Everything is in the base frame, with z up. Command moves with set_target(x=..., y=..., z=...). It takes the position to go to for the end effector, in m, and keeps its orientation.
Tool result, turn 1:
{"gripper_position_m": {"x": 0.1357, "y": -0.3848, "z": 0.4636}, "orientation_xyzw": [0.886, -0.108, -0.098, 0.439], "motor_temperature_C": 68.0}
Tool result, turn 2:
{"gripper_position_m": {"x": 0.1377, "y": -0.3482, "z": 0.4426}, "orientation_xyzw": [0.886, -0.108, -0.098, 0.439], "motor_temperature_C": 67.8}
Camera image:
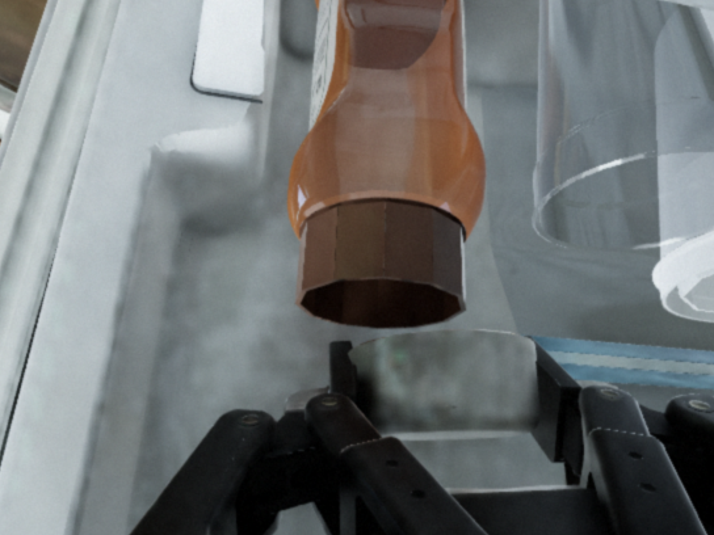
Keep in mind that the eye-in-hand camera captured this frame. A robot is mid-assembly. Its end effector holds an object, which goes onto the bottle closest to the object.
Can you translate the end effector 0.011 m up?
set_target(x=0.1377, y=-0.3482, z=0.4536)

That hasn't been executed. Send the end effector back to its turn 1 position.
set_target(x=0.1357, y=-0.3848, z=0.4636)
